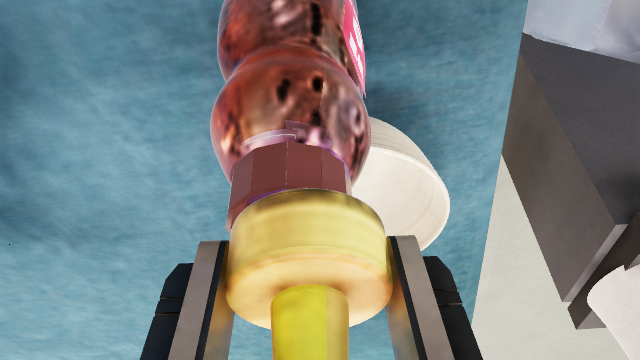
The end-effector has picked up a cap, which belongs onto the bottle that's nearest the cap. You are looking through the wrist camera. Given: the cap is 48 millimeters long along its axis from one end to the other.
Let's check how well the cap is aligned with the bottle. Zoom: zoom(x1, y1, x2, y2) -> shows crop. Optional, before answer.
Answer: zoom(130, 20, 470, 360)
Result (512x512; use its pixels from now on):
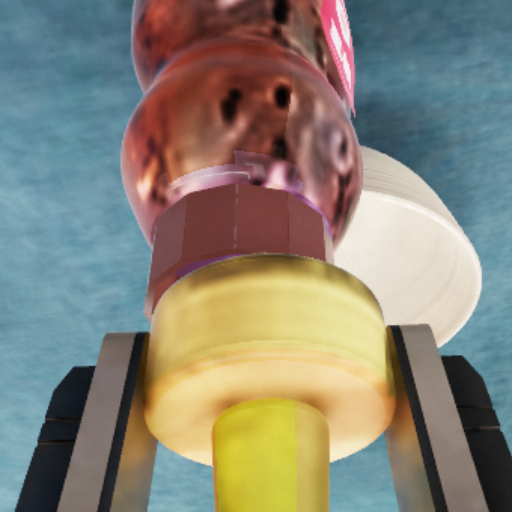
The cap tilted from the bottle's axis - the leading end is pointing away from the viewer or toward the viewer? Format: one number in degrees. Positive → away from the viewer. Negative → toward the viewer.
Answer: +1
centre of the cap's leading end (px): (268, 323)
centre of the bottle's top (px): (241, 311)
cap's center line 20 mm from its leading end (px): (270, 426)
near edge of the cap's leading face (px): (270, 248)
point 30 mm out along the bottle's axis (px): (238, 473)
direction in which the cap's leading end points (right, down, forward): [-0.04, -0.74, 0.67]
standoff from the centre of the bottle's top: 3 mm
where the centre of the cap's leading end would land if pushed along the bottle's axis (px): (267, 311)
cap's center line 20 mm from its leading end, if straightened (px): (269, 427)
